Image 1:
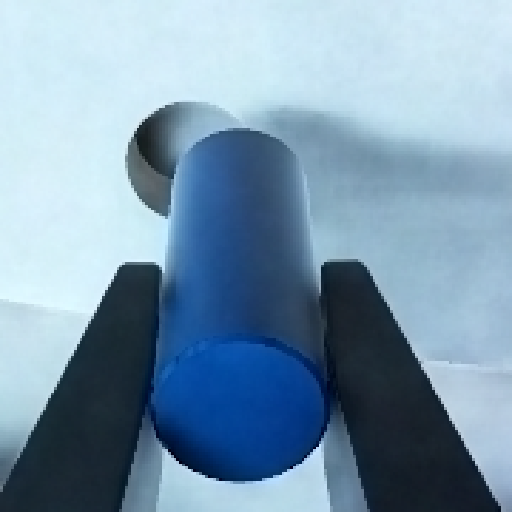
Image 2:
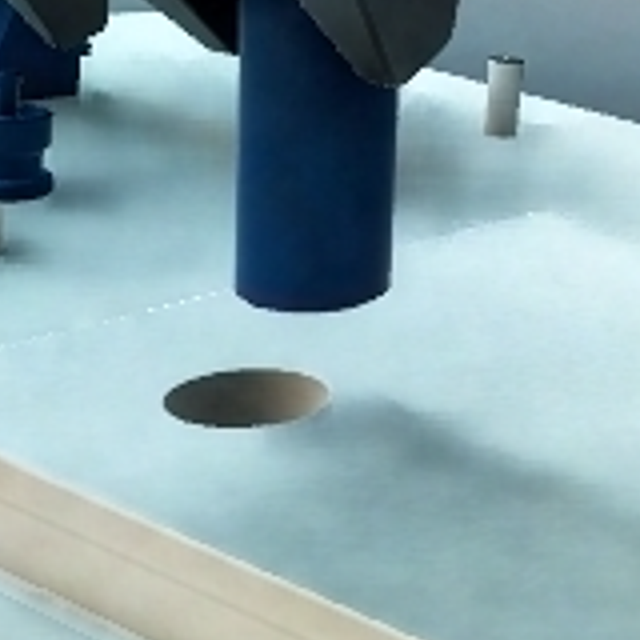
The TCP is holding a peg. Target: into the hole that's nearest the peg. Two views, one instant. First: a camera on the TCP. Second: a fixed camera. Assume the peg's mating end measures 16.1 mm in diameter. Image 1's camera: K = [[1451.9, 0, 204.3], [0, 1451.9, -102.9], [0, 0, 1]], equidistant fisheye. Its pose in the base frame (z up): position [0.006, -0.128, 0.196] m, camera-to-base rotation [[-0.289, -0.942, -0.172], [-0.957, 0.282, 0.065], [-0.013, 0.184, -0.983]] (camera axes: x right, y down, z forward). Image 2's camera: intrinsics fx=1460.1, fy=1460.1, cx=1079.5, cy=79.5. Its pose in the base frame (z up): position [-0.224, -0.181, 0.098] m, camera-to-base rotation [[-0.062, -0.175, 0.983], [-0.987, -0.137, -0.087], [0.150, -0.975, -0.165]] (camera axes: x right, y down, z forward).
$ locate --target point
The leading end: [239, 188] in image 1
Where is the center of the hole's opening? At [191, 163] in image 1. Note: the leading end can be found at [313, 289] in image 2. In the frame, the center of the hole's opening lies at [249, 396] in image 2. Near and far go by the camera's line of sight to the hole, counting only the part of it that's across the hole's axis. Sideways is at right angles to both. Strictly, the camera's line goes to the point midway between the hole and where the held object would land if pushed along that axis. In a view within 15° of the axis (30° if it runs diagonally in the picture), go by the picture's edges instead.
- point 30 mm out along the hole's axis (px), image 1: [186, 260]
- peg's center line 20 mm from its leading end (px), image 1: [240, 264]
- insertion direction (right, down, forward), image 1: [0.01, -0.18, 0.98]
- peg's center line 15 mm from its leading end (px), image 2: [318, 164]
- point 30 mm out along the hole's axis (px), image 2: [264, 146]
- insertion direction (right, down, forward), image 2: [-0.15, 0.97, 0.16]
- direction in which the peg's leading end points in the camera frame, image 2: [-0.14, 0.97, 0.20]
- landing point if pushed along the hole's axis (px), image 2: [306, 401]
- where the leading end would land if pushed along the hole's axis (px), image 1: [238, 148]
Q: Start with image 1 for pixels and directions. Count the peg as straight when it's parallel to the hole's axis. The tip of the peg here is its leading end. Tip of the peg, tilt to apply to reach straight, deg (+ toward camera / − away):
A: -2°
